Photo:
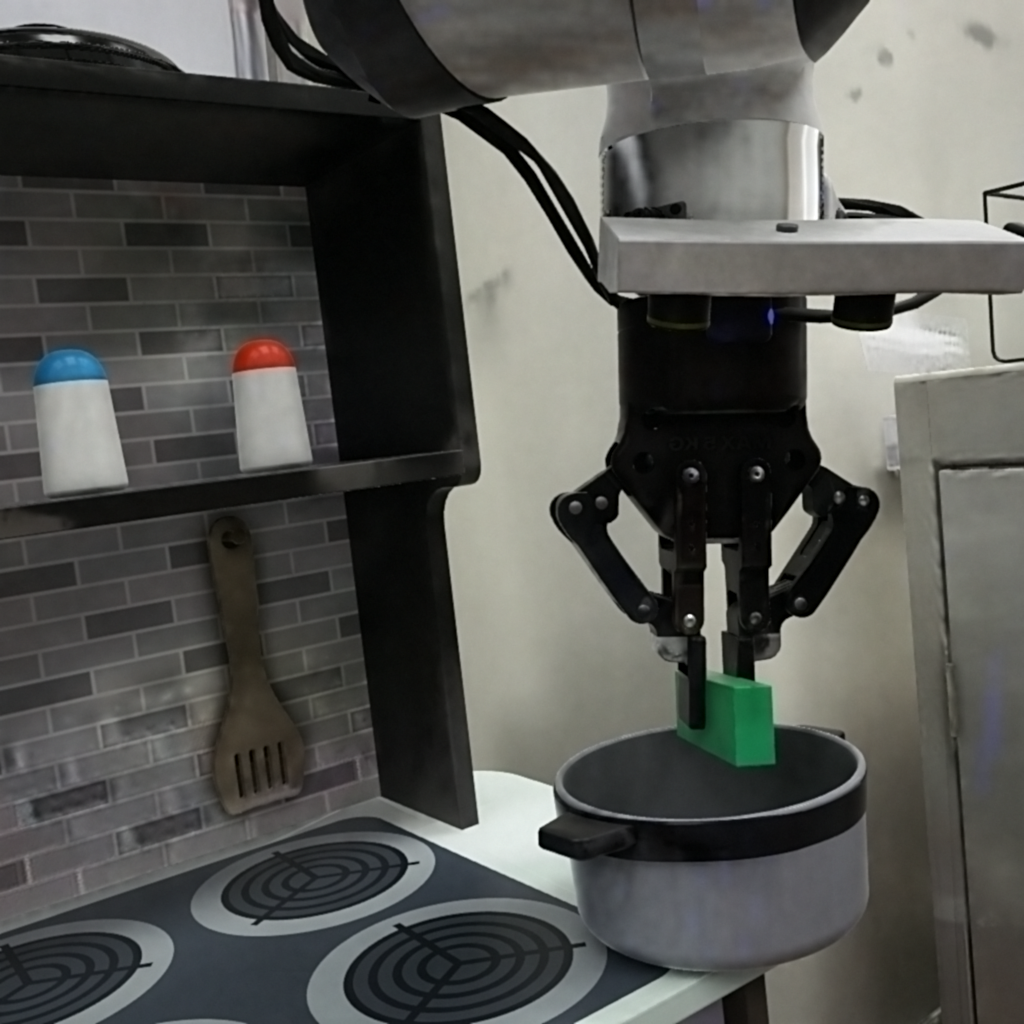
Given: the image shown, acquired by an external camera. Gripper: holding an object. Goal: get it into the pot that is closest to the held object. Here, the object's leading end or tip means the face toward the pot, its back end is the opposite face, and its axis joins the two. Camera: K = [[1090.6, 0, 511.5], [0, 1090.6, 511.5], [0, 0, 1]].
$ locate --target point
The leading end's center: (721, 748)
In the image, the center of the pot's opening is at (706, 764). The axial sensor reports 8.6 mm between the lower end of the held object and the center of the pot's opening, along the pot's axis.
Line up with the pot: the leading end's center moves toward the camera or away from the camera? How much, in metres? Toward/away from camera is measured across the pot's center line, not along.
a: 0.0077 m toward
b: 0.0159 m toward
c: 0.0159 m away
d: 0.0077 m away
d
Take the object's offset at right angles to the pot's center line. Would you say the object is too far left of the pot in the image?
No
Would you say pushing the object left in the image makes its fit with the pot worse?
No
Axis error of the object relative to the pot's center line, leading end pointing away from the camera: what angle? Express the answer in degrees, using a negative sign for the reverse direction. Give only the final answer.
-9
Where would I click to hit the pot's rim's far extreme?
(702, 723)
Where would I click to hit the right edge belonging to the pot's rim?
(856, 754)
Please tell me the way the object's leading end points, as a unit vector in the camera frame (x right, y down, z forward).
[0.04, 1.00, -0.08]
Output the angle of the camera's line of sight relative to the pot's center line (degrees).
72 deg
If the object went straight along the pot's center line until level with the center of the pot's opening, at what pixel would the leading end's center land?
(723, 769)
